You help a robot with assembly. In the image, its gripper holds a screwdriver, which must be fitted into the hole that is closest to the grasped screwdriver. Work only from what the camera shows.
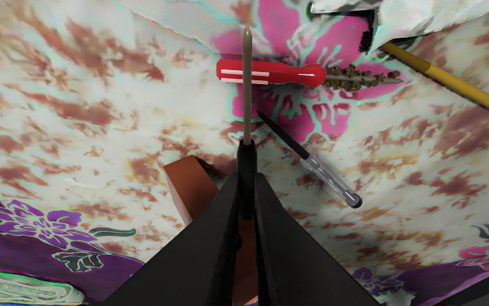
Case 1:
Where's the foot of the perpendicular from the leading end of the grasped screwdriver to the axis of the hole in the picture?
(230, 217)
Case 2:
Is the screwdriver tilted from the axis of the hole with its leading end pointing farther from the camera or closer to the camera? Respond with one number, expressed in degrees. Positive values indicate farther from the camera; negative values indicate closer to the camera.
-1
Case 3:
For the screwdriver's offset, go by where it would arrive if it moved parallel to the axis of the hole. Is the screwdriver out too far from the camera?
Yes
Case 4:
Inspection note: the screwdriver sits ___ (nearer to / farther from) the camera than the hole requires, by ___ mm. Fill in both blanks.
Farther from, 1.4 mm
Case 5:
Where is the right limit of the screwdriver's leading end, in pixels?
(255, 215)
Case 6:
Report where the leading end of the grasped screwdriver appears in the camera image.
(246, 215)
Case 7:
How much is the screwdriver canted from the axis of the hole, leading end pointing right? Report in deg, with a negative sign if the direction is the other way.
1
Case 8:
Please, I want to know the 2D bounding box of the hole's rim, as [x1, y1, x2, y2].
[219, 231, 242, 252]
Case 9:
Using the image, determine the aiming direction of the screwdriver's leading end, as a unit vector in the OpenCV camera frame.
[0.01, 0.73, 0.68]
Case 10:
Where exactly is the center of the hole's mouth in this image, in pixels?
(231, 241)
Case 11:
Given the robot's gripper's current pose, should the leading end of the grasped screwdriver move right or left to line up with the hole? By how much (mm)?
8.5 mm left
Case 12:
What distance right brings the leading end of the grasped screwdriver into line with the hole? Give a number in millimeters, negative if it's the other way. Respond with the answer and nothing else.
-8.5
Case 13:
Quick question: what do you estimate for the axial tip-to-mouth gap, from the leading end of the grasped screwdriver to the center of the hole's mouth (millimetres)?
25.2
